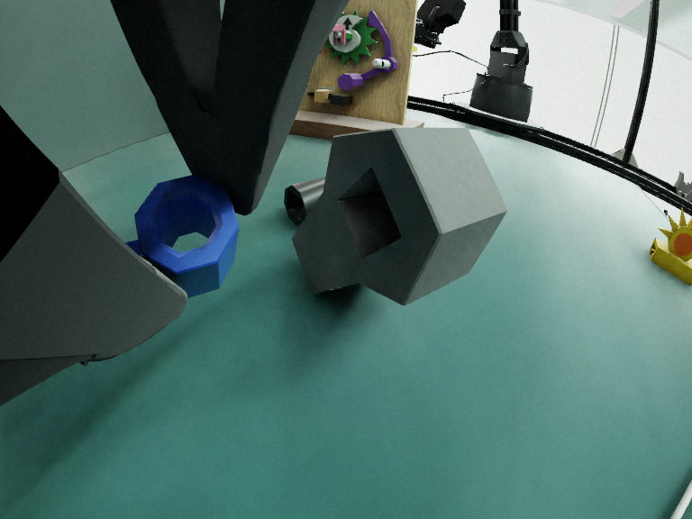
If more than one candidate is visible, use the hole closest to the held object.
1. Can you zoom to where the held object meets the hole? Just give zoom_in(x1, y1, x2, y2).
zoom_in(50, 0, 460, 410)
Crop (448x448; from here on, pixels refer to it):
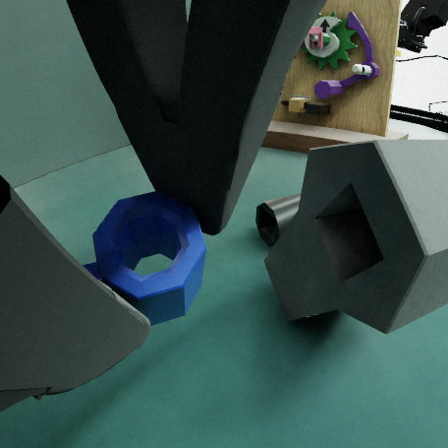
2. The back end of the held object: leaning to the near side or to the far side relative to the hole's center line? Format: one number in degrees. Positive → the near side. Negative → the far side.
-3
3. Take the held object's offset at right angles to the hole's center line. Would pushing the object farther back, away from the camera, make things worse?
No
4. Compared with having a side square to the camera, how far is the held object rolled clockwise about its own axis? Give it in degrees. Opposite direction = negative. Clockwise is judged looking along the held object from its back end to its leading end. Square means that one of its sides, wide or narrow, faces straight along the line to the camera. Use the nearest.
-23
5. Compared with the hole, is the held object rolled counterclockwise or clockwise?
Counterclockwise
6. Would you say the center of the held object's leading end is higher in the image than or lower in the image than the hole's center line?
Higher
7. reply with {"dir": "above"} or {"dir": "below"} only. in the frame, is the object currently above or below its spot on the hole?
{"dir": "above"}
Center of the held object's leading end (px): (198, 250)
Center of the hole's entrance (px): (345, 236)
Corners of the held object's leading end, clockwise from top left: (193, 200), (209, 255), (203, 291), (190, 247)
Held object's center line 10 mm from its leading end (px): (147, 264)
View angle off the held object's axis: 82 deg
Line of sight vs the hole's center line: 55 deg
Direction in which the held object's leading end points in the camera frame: [0.85, -0.27, 0.45]
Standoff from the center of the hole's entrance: 35.0 mm
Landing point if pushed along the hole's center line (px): (346, 215)
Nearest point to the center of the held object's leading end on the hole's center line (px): (202, 275)
